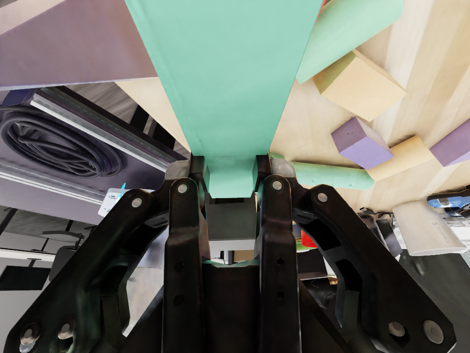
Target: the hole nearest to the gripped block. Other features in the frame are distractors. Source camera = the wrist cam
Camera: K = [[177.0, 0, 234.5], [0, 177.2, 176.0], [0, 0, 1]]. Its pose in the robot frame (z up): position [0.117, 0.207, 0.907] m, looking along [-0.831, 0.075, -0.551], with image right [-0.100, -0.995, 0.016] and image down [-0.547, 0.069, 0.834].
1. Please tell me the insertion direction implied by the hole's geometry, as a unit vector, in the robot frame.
[-1.00, 0.00, 0.00]

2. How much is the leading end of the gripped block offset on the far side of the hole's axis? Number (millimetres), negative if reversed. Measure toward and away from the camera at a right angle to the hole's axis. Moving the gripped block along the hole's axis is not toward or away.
-8.2

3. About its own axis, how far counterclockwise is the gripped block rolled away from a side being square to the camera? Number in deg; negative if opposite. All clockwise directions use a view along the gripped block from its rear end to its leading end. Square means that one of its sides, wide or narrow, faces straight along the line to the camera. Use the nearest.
-1

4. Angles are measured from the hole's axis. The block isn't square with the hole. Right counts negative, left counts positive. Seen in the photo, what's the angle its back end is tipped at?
-4°

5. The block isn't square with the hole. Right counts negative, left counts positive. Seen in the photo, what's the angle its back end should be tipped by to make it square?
4°

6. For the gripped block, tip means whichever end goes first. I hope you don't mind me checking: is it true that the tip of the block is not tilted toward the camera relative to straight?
Yes

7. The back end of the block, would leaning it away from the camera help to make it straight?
Yes

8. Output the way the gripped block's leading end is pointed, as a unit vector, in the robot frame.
[-0.97, 0.10, -0.21]

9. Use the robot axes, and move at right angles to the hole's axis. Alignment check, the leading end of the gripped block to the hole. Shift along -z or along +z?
-z

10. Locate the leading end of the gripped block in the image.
(230, 162)

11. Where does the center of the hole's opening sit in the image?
(227, 173)

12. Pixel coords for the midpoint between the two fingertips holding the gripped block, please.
(229, 130)

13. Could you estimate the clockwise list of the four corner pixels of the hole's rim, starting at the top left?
(213, 150), (241, 148), (244, 202), (209, 204)

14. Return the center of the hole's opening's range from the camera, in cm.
21.0 cm

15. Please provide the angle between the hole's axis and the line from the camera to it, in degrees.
35 degrees

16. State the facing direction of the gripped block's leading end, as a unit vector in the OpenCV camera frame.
[-0.01, 0.36, 0.93]

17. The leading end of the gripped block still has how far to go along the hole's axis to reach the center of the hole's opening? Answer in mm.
30.6 mm

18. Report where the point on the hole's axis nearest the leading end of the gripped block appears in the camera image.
(222, 157)

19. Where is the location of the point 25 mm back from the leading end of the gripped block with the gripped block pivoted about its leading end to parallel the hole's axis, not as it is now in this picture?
(227, 144)

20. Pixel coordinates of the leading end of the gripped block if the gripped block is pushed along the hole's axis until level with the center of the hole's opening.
(234, 178)
